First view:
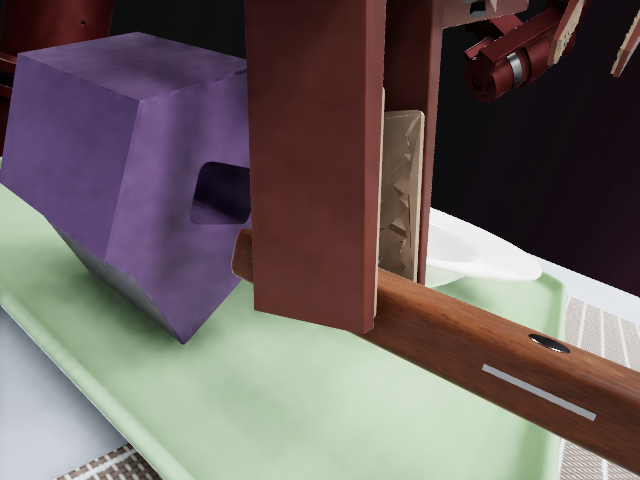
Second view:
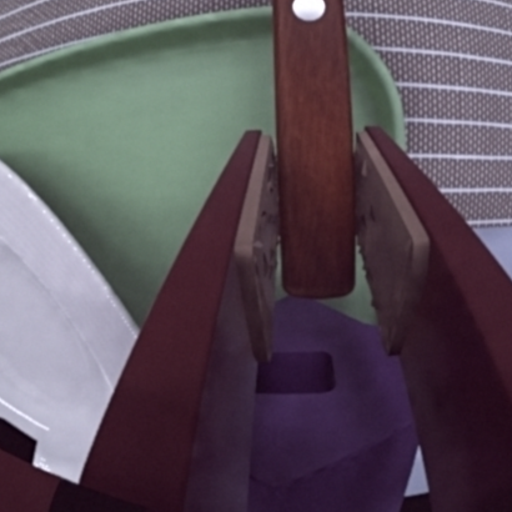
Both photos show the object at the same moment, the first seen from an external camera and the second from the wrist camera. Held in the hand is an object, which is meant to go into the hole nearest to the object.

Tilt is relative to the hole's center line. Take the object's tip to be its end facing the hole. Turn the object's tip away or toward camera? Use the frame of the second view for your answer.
toward
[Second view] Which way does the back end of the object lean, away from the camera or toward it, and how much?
Toward the camera, 5 degrees.
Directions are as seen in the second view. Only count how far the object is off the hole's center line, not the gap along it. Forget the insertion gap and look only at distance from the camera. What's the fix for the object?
Move it toward the camera.
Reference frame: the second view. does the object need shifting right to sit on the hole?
no
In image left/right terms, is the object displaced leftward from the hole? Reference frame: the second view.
No
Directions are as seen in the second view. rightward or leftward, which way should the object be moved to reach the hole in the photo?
leftward
